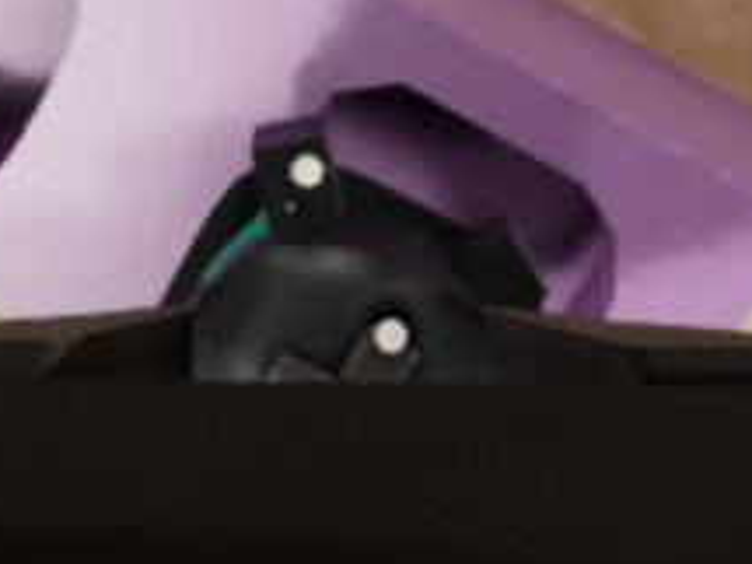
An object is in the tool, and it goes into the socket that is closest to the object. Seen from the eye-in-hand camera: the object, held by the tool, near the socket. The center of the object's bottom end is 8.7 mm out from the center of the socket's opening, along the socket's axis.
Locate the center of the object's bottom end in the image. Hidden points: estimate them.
x=346, y=328
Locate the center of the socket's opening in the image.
x=421, y=282
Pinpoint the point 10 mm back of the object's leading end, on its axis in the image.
x=346, y=368
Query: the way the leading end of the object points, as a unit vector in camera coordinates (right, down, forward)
[0.00, -0.24, 0.97]
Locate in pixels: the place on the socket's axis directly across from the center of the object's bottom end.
x=414, y=330
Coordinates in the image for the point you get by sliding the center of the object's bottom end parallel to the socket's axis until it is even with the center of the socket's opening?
x=357, y=281
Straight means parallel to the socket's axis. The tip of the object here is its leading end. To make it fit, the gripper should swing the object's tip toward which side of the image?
Right
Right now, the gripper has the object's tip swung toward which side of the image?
Left
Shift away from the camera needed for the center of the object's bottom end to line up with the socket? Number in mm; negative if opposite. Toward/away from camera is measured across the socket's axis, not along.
-1.4
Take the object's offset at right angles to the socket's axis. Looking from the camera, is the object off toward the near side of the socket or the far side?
Far side
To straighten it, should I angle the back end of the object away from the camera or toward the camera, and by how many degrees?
Away from the camera, 13 degrees
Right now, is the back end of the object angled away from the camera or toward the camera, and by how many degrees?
Toward the camera, 13 degrees
